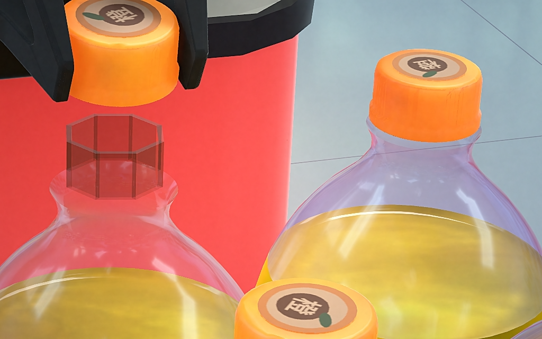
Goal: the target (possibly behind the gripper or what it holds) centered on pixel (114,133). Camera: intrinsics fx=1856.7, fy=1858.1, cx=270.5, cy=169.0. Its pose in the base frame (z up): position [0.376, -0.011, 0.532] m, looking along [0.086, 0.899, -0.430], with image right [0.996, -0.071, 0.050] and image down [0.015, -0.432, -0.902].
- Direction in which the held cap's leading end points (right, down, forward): [-0.09, 0.84, 0.54]

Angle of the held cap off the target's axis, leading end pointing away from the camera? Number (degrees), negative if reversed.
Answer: 7

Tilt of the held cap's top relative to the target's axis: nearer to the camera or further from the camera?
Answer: Nearer

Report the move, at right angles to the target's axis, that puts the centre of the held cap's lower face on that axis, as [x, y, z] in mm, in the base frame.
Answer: [0.2, -0.5, 0.0]

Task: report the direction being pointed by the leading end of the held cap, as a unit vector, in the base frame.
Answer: [-0.04, 0.13, -0.99]
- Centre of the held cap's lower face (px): x=115, y=74

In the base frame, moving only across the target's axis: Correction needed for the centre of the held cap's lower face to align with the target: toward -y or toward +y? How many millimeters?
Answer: -y, 0.5 mm
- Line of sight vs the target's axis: 65°
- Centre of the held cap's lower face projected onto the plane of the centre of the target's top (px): x=114, y=132

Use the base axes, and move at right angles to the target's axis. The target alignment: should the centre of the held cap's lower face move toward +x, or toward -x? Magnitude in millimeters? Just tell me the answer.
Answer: +x, 0.2 mm
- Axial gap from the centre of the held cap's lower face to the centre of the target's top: 16.0 mm
